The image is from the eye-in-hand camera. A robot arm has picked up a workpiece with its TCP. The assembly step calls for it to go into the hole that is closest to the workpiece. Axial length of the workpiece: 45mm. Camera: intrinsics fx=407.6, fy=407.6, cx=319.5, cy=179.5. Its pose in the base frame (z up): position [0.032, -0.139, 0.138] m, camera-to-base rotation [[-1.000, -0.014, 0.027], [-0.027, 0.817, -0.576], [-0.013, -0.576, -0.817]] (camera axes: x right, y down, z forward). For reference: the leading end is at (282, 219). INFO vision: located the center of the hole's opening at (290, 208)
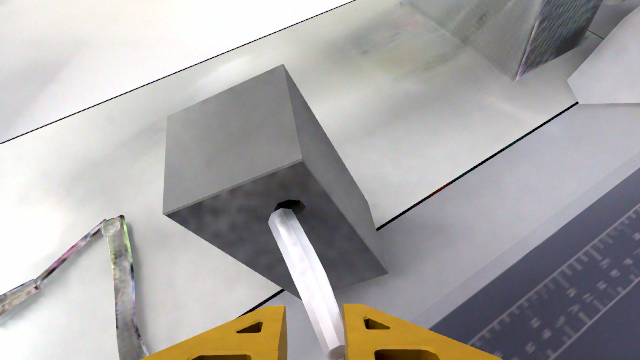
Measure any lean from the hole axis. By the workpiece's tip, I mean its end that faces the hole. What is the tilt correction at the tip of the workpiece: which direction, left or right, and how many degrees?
Right, 11°

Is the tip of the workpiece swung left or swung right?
It's swung left.
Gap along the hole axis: 3 mm

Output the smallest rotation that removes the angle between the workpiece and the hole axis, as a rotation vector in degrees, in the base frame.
[-19, -4, -12]
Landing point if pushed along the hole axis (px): (280, 209)
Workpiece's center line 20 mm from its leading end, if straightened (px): (291, 284)
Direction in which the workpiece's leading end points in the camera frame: [-0.36, -0.52, 0.78]
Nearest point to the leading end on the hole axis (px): (291, 218)

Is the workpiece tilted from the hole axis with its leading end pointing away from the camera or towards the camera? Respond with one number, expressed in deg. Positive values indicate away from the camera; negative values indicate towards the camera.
20

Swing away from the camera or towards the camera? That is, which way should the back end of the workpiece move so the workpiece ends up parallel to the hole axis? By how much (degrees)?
20° away

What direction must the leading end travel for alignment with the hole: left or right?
Right

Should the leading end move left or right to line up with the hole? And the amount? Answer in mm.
3 mm right

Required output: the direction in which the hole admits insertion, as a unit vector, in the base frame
[0.21, -0.98, 0.00]

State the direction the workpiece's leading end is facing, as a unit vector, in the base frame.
[0.38, -0.86, -0.33]
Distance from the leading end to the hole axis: 3 mm
